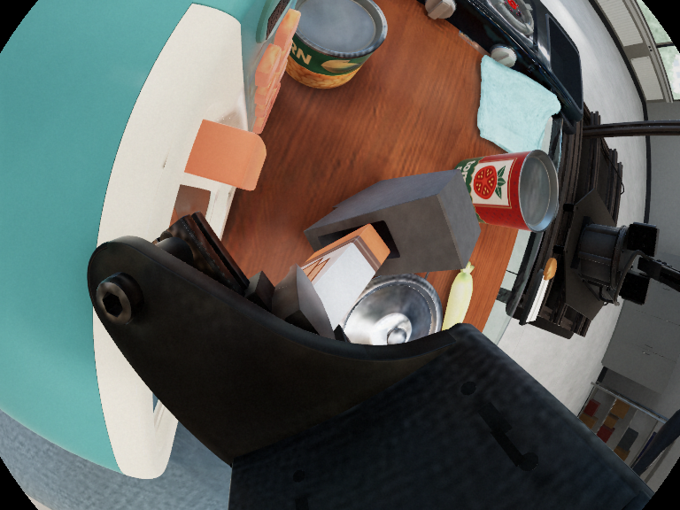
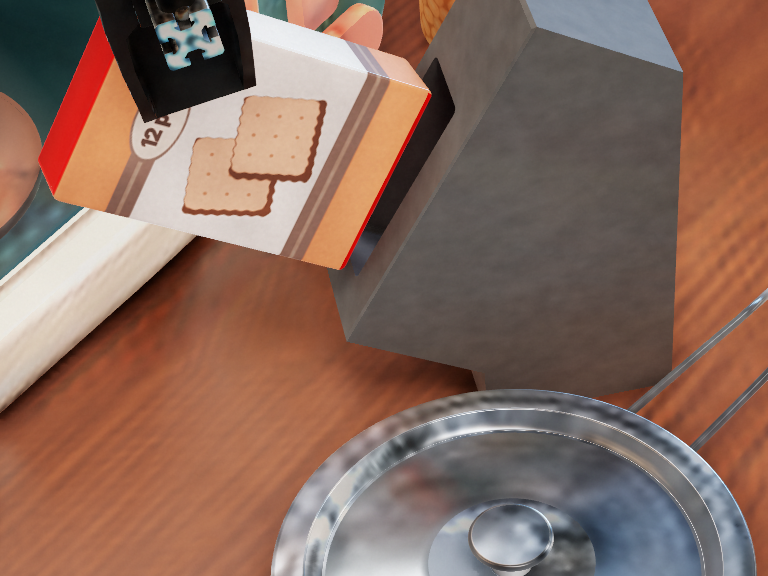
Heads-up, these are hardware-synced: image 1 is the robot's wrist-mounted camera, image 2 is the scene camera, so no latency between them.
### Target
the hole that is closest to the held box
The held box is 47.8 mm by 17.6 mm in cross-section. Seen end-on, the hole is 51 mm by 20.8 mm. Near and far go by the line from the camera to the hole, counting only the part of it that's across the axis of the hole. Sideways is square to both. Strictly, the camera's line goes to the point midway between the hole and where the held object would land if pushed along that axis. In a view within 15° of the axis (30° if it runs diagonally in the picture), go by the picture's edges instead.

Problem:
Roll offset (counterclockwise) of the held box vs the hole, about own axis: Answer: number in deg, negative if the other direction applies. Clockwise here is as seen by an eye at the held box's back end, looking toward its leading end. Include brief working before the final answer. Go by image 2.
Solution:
Across its leading end, its midline runs from [332, 253] to [422, 75]
Matched to the hole, that would run from [327, 242] to [428, 86]
So it's rolled about 11° counterclockwise
Final answer: 11
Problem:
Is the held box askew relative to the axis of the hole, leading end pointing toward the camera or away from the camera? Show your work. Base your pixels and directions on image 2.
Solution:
If it were straight, the held box would be seen about 66° from end-on
It's seen about 61° from end-on
Its back end leans 66 - 61 = 5° toward the camera, so its leading end points away from the camera
Final answer: away
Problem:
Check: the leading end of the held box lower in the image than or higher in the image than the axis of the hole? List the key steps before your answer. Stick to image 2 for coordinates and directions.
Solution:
Leading end at [376, 166], hole at [395, 168]
Gap along the axis ≈ 4.8 mm
Pushed straight in, it lands at [395, 171]
Its miss has a component of 3.0 px down in the image
Scale that way ≈ 4.39 px/mm
Offset = 3.0 / 4.39 = 0.7 mm
Final answer: lower
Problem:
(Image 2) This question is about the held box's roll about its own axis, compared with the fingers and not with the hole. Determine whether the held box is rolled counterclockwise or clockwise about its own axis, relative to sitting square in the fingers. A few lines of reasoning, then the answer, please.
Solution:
Across its leading end, its midline runs from [332, 253] to [422, 75]
Square in the fingers, that would run from [328, 244] to [427, 84]
So it's rolled about 9° counterclockwise
Final answer: counterclockwise
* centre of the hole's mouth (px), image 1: [355, 245]
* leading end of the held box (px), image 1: [349, 251]
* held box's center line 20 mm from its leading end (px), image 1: [329, 274]
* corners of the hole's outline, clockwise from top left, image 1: [317, 236], [384, 219], [401, 257], [332, 265]
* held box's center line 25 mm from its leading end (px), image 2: [281, 139]
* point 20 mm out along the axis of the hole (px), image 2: [317, 147]
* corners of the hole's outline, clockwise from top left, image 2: [436, 54], [456, 110], [356, 278], [339, 221]
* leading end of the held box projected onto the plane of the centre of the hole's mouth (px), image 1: [354, 246]
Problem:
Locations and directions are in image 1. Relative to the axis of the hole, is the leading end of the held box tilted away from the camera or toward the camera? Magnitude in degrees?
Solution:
1 deg away
